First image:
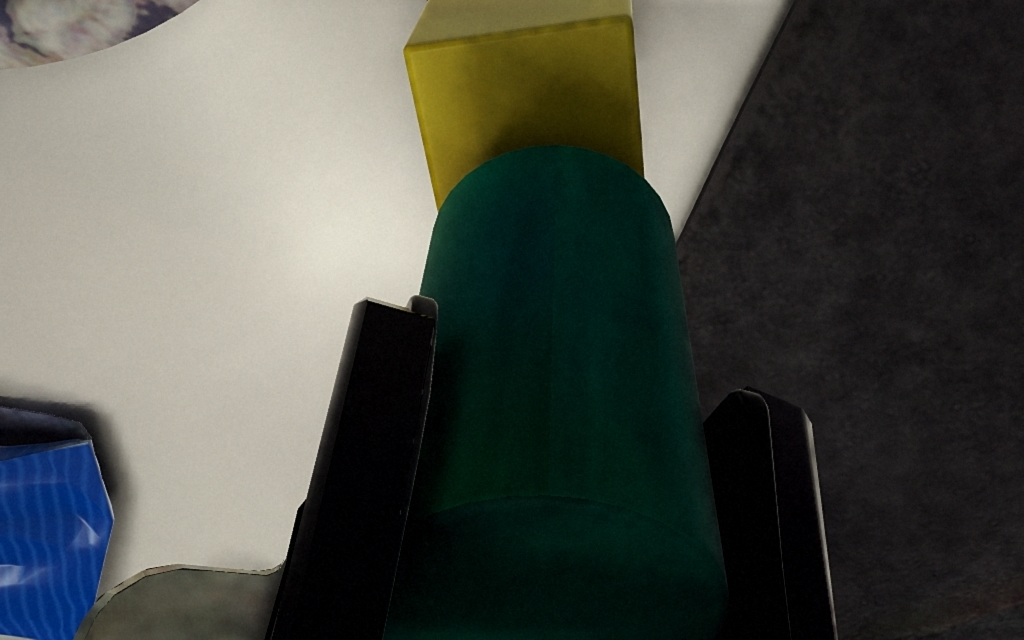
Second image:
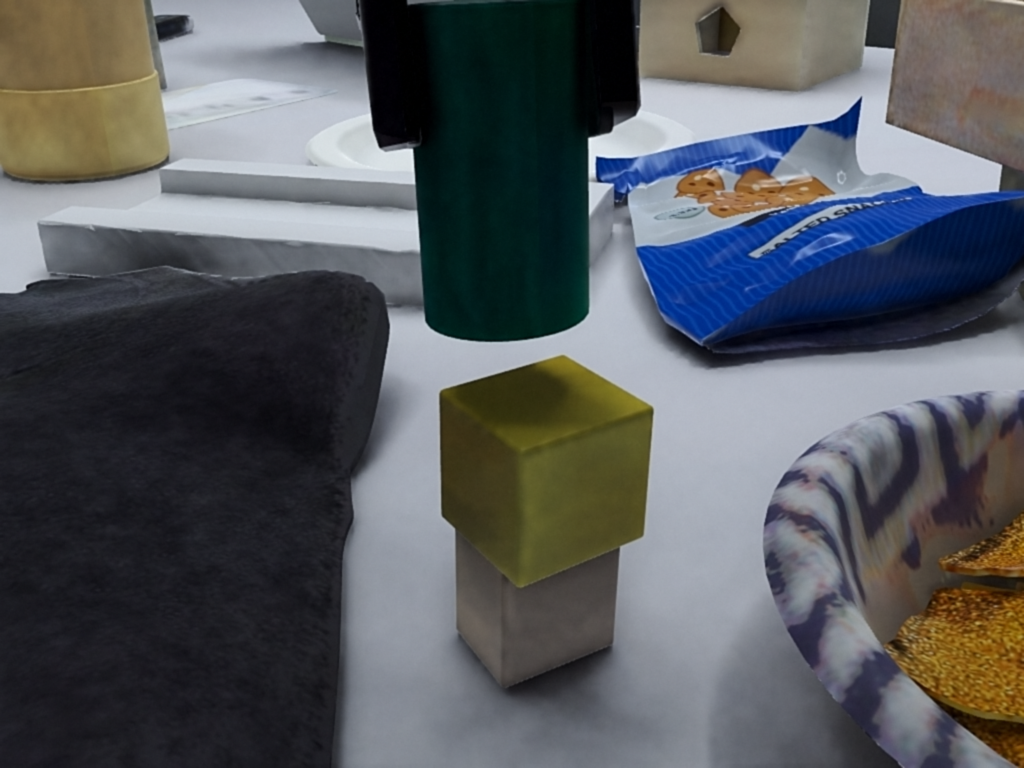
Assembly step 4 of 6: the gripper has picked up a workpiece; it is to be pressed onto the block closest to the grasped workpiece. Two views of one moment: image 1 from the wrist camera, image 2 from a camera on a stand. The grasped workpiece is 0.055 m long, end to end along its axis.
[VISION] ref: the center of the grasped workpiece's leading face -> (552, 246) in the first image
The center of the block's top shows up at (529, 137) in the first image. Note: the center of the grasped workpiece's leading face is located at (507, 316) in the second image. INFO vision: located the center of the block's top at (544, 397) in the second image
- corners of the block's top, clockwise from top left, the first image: (401, 42), (633, 15), (645, 223), (440, 242)
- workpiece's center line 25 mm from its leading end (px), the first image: (550, 380)
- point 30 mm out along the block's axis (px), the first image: (521, 252)
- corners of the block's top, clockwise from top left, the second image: (437, 387), (565, 352), (657, 407), (519, 451)
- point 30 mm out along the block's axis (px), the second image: (544, 242)
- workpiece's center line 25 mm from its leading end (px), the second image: (499, 181)
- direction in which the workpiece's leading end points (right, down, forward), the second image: [0.05, 0.93, 0.37]
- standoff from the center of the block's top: 13.6 mm
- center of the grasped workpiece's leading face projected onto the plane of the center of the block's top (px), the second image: (508, 382)
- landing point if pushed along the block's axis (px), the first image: (553, 197)
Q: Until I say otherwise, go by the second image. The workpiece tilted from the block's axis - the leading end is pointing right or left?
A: right
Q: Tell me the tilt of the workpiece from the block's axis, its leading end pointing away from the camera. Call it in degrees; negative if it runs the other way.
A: -4
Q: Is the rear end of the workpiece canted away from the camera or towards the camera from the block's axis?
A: away
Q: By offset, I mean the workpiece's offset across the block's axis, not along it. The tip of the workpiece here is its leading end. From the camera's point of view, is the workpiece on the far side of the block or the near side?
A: The far side
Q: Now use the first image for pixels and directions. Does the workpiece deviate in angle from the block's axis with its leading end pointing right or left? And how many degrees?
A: 0 degrees
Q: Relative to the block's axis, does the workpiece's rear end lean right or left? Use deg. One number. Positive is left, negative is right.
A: 0
